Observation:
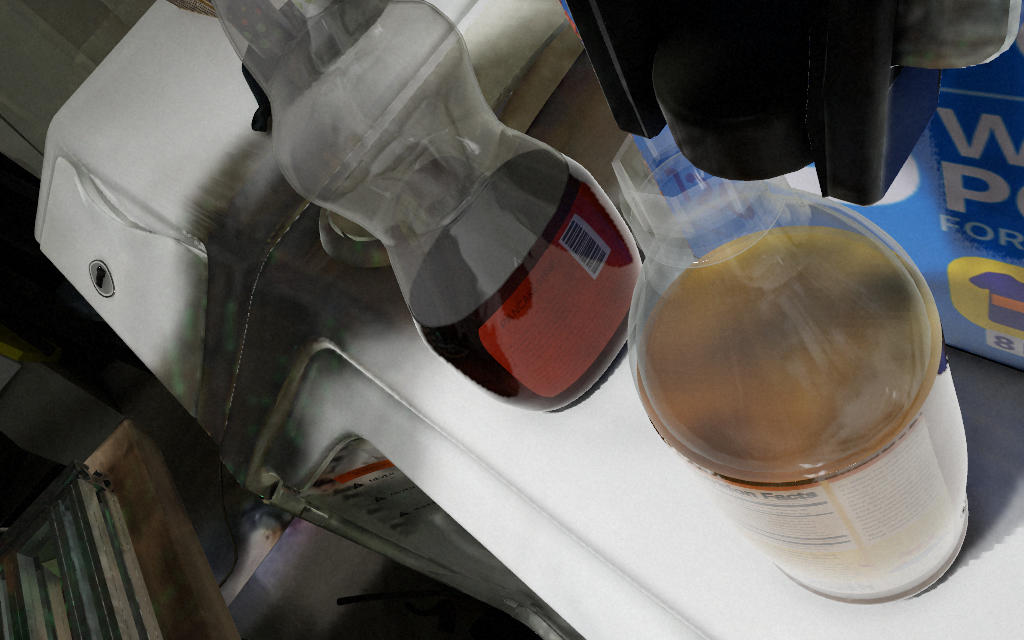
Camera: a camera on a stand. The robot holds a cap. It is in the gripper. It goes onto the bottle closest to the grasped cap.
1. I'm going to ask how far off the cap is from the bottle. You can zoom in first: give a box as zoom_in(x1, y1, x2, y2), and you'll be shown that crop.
zoom_in(434, 0, 1024, 590)
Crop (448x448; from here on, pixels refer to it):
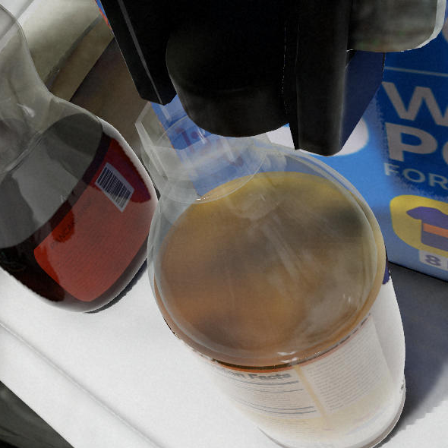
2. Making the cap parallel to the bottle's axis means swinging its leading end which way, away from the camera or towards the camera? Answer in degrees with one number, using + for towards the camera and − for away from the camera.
7
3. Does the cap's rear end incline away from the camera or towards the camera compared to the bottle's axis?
Towards
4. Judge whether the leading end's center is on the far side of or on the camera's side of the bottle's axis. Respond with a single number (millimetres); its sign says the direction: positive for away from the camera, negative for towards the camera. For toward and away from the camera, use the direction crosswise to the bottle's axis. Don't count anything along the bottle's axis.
-3.0
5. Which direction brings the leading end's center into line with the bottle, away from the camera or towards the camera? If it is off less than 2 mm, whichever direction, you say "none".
Away
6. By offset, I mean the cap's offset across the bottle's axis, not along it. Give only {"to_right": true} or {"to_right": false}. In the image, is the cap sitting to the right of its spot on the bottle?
{"to_right": true}
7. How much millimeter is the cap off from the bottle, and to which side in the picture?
15.1 mm to the right
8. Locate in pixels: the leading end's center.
(252, 75)
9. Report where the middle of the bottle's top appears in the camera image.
(185, 111)
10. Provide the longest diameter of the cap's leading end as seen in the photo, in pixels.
158 px
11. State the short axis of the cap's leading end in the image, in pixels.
112 px
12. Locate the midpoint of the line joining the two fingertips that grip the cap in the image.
(250, 97)
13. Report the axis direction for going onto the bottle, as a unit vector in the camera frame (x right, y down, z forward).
[0.48, 0.51, 0.71]
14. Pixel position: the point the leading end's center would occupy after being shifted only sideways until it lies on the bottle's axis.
(179, 99)
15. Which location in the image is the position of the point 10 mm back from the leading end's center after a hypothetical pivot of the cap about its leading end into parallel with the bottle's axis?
(239, 38)
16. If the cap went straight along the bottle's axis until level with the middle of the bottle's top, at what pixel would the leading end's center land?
(256, 89)
